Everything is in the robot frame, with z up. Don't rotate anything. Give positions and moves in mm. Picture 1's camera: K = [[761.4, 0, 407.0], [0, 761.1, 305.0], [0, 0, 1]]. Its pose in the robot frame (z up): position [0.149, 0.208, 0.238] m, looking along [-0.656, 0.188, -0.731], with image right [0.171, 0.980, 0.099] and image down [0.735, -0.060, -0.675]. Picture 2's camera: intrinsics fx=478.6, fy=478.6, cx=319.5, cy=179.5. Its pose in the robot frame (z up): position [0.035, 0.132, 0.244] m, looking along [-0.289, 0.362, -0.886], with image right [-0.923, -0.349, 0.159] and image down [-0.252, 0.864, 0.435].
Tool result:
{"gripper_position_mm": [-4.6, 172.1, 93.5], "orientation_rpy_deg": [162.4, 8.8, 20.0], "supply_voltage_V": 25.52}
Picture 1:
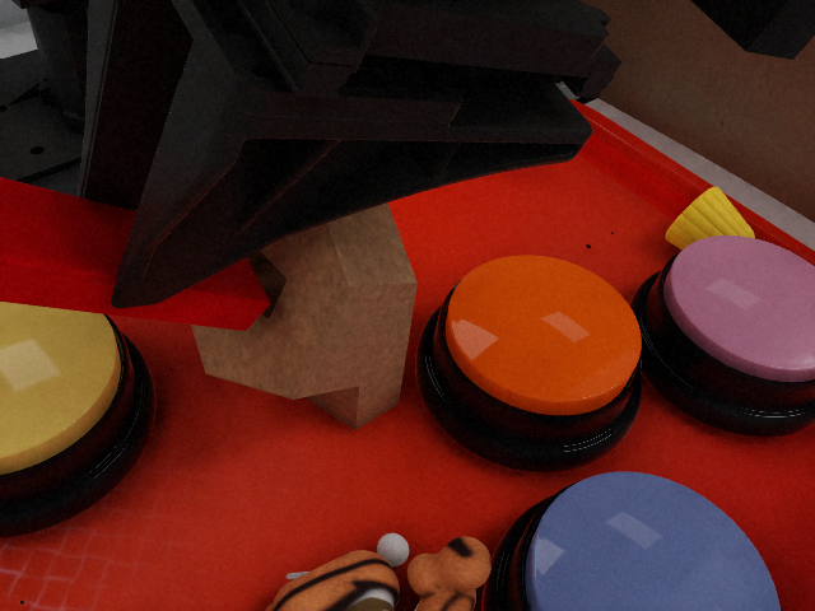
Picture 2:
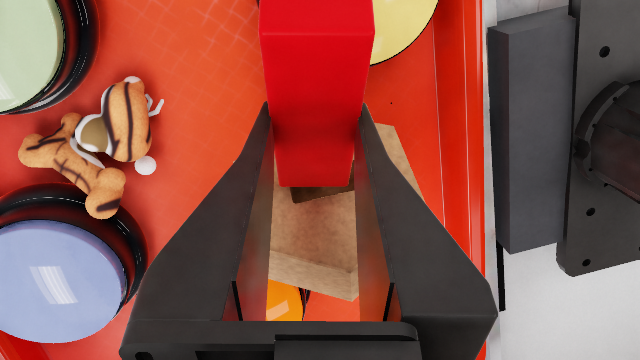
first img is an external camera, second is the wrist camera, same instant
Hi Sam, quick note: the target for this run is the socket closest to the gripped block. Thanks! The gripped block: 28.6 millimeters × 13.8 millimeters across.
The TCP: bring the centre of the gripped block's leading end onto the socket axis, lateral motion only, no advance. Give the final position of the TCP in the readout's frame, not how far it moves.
[-8.5, 170.7, 94.9]
